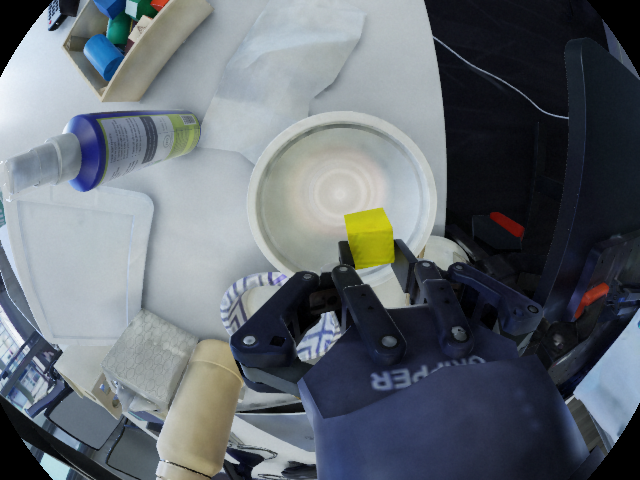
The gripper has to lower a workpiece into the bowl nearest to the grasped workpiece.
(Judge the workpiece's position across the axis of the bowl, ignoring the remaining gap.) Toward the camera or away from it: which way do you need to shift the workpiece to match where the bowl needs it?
Toward
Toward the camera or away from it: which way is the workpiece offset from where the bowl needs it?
Away
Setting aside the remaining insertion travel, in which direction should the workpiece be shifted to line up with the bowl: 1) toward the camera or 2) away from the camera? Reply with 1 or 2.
1
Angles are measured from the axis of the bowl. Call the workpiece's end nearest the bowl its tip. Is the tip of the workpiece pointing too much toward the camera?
Yes
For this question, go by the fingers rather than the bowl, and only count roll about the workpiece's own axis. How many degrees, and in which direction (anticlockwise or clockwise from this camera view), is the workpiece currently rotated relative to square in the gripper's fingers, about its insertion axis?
11°, anticlockwise
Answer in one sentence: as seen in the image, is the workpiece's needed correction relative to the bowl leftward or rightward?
Its needed correction is leftward.
